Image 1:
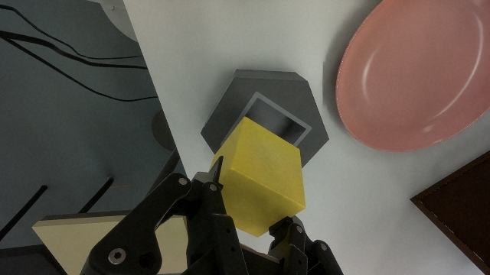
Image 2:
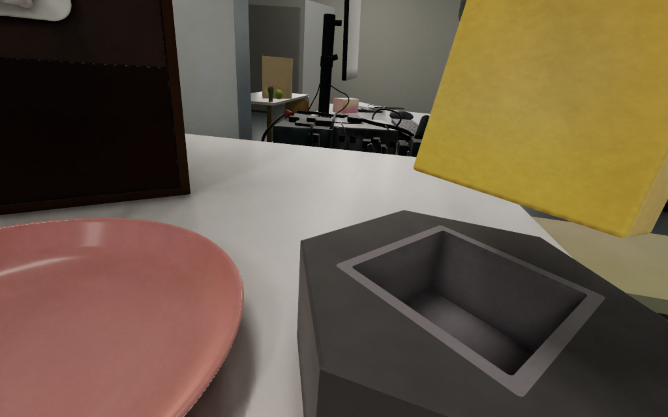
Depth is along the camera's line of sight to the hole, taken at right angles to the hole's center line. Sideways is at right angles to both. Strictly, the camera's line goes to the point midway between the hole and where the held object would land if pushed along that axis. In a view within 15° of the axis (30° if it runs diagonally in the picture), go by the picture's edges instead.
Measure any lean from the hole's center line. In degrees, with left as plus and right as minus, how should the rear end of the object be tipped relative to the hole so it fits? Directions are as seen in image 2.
+5°

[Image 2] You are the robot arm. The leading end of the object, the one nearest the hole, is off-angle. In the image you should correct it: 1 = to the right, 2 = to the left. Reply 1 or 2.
1

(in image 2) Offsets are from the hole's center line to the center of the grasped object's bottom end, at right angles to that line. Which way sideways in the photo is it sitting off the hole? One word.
right

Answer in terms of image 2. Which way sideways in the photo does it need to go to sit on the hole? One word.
left

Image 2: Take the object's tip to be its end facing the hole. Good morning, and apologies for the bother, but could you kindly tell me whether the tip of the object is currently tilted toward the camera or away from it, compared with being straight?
Toward

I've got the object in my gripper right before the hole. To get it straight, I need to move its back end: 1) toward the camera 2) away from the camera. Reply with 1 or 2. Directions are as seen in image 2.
1
